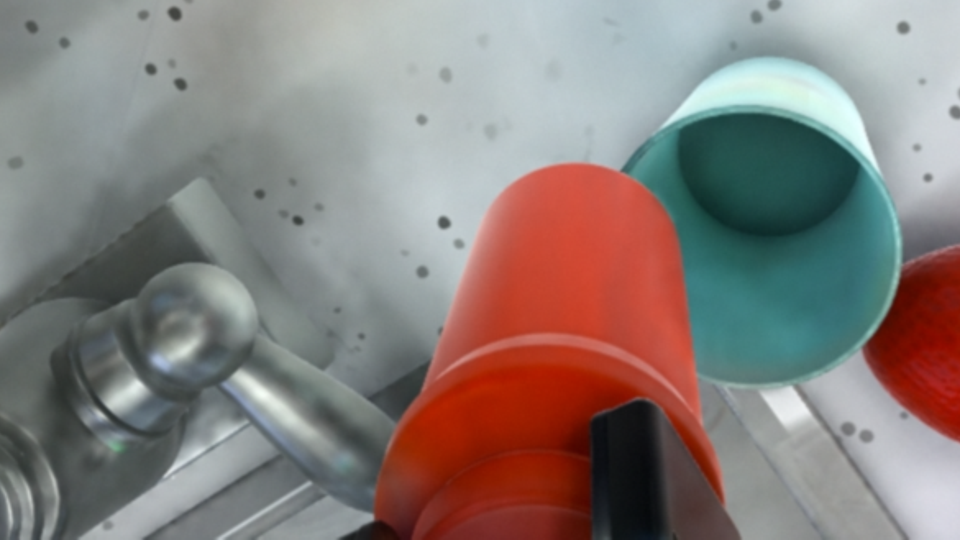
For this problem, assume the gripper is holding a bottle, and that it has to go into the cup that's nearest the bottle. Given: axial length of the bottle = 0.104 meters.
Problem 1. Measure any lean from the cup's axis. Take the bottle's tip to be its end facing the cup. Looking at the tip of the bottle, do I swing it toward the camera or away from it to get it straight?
Away
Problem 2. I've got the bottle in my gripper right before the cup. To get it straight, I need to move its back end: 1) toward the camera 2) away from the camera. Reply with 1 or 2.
1
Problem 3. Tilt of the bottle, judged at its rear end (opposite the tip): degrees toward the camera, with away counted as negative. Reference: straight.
-2°
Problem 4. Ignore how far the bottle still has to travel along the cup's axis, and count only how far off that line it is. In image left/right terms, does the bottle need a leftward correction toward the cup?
No
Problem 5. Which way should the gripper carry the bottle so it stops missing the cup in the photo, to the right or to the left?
It should carry it to the right.
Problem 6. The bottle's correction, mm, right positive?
24.3 mm
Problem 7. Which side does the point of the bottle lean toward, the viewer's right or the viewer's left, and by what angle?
The viewer's left, 8°
